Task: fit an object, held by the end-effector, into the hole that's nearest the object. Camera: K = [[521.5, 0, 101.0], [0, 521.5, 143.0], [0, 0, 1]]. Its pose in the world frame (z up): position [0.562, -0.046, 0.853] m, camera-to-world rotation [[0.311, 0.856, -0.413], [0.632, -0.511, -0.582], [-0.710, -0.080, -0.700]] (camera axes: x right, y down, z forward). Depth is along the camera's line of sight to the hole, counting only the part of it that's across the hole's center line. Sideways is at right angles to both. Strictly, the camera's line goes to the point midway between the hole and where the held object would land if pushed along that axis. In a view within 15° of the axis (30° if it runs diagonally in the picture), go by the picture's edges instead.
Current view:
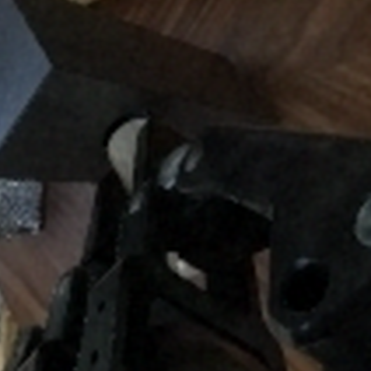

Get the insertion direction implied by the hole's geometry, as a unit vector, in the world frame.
[-0.98, -0.21, 0.00]
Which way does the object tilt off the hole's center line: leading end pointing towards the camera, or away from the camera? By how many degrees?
5 degrees away
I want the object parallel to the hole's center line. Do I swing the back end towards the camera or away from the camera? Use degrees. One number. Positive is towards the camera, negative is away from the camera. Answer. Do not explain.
-5
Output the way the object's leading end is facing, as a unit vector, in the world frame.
[-0.97, -0.23, -0.08]
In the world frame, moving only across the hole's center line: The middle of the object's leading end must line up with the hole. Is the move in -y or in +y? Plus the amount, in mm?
0 mm
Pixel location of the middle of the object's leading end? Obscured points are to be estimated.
[130, 137]
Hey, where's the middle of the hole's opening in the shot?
[128, 130]
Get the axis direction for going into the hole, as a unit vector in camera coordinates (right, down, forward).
[-0.44, -0.73, 0.53]
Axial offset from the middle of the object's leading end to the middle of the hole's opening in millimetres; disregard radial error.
3 mm
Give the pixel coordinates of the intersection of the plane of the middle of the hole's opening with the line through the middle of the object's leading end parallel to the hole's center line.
[126, 130]
